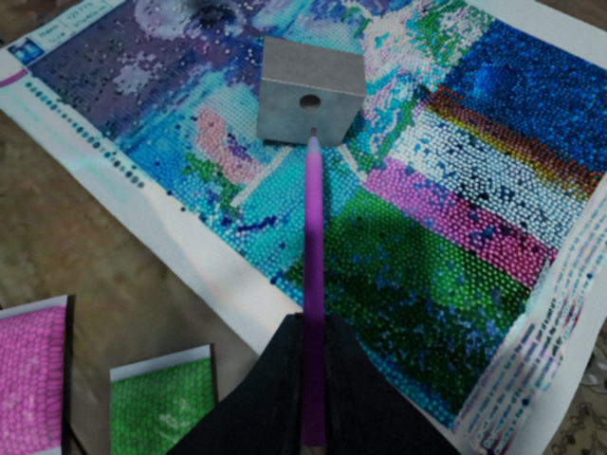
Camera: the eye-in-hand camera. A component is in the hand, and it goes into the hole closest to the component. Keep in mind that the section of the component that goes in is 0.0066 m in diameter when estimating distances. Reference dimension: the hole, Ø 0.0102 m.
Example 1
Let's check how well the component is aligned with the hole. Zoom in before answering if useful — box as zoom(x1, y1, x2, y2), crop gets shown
zoom(240, 90, 370, 220)
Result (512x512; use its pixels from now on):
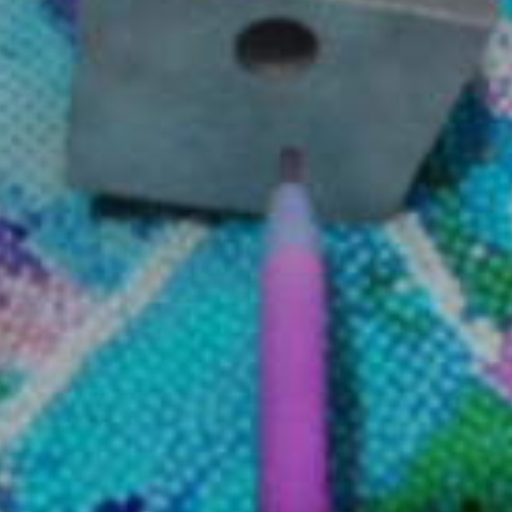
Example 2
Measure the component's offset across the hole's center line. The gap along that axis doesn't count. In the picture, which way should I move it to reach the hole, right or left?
left
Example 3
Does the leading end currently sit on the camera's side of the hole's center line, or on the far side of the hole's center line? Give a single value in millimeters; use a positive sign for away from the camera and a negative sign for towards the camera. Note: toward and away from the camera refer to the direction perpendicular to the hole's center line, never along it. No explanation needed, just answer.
0
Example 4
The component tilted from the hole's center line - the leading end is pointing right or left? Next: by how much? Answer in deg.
0 deg
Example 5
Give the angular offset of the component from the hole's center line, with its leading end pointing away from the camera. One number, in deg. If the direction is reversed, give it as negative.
6
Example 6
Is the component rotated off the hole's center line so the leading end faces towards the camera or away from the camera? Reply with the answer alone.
Away
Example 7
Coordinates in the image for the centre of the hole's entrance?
[276, 50]
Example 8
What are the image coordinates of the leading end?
[290, 153]
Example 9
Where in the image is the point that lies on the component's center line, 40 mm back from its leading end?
[289, 456]
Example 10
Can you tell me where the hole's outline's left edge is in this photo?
[233, 50]
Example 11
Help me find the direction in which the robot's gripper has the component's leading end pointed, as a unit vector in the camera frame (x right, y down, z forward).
[0.02, -0.90, 0.43]
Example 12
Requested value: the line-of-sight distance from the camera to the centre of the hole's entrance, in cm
15.0 cm
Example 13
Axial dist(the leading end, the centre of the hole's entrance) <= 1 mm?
No
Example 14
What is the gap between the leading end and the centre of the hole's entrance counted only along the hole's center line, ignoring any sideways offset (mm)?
15 mm
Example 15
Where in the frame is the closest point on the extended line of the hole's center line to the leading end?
[276, 154]
